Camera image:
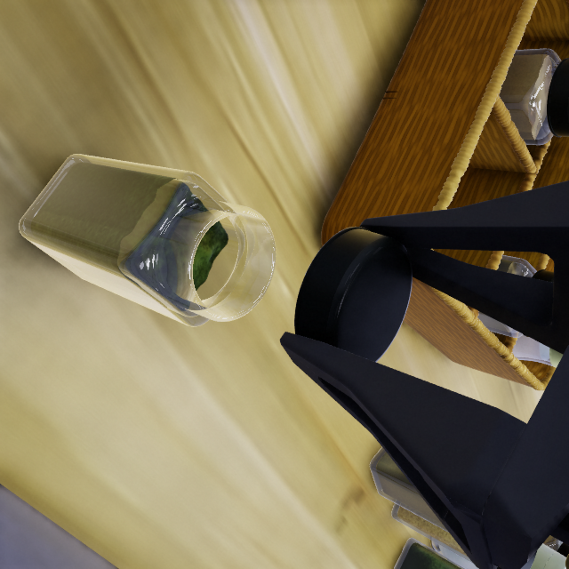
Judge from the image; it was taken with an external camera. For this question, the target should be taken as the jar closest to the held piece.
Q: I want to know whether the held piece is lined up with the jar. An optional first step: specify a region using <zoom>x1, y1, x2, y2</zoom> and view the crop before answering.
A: <zoom>170, 180, 500, 510</zoom>
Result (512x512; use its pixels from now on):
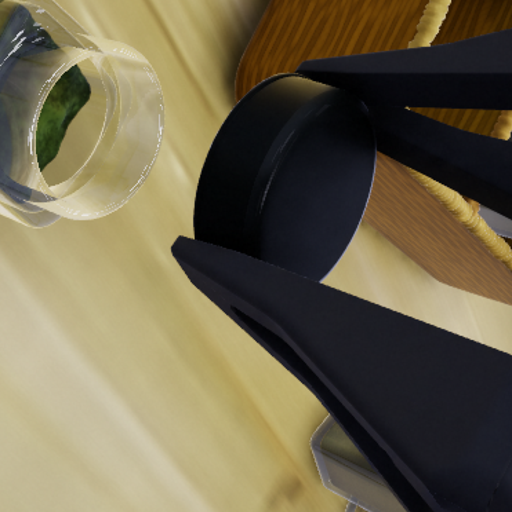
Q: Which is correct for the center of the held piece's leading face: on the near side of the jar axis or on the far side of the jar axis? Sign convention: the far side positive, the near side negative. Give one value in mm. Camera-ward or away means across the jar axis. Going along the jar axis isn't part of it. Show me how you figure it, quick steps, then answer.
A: Leading end at (263,178), jar at (102,131)
Gap along the axis ≈ 28.5 mm
Pushed straight on, it lands at (163,149)
Its miss has a component of 64.1 px to the far side
Scale that way ≈ 3.39 px/mm
Offset = 64.1 / 3.39 = 18.9 mm
So: 18.9
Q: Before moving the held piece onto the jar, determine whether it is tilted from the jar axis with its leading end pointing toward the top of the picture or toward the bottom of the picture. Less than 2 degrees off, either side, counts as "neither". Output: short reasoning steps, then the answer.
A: Leading end at (263,178)
10 mm back along its center line: (305,194)
If it were straight, that would be at (303,190)
The difference has a component of 3.8 px toward the bottom of the picture
At about 5.21 px/mm, that's 3.8 / 5.21 = 0.7 mm
Its rear end leans asin(0.7 / 10) = 4° that way, so its leading end points toward the top of the picture
So: up
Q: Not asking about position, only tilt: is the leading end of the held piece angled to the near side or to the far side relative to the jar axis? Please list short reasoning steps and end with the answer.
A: If it were straight, the held piece would be seen about 52° from end-on
It's seen about 59° from end-on
Its rear end leans 59 - 52 = 7° to the far side, so its leading end points to the near side
So: near side
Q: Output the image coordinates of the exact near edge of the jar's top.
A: (31,111)
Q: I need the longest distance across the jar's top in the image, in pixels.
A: 184
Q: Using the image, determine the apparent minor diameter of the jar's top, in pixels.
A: 136
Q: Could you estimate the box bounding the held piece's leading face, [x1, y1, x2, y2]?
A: [192, 72, 325, 281]
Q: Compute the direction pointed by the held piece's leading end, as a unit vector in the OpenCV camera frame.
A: [-0.75, -0.30, 0.59]
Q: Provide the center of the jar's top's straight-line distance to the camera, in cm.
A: 19.7 cm
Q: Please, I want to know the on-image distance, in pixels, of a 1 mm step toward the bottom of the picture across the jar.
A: 4.9
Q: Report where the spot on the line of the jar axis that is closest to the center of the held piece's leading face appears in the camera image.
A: (203,160)
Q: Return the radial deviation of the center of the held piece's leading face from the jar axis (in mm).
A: 18.9
